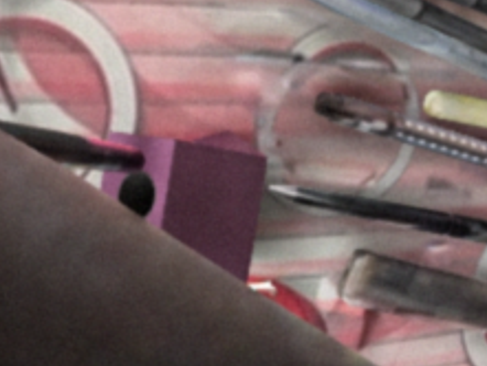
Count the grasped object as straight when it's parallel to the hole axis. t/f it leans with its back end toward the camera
false
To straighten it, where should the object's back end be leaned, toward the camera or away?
It should be leaned toward the camera.
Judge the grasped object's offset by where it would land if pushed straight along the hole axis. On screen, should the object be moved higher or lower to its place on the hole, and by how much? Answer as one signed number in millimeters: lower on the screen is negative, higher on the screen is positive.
-9.6 mm
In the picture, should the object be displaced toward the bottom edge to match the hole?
Yes
